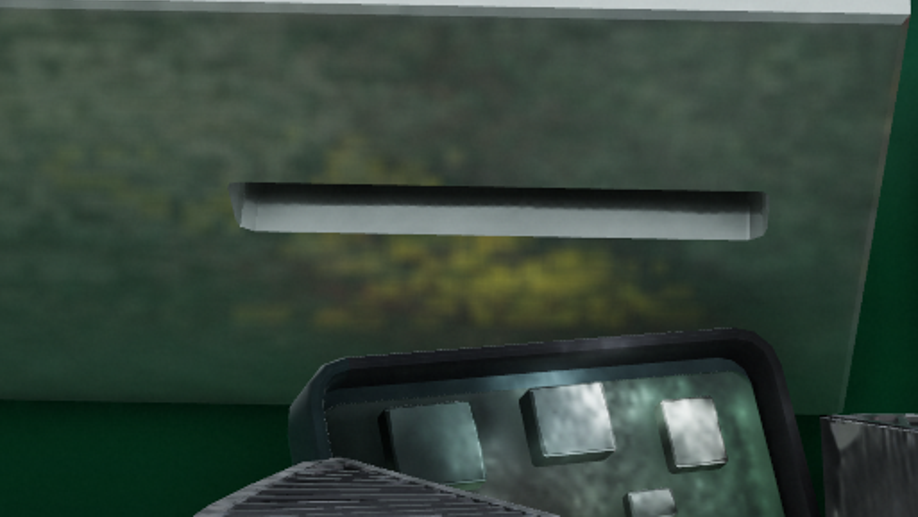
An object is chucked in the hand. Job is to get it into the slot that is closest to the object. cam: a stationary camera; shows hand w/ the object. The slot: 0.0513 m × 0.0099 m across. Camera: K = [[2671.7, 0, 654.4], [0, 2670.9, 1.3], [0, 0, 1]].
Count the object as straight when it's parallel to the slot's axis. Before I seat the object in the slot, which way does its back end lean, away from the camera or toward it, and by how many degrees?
Away from the camera, by 6 degrees.
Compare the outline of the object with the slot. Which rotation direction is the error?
Clockwise
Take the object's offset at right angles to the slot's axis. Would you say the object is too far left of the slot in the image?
No
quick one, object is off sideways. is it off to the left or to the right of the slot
to the right
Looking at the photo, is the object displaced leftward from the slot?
No
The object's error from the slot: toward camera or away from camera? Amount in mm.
Away from camera, 10 mm.
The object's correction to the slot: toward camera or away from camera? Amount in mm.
Toward camera, 10 mm.
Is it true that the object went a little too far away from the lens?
Yes
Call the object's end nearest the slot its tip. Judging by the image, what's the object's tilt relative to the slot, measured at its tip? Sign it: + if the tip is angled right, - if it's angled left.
-15°
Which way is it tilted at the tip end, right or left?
left
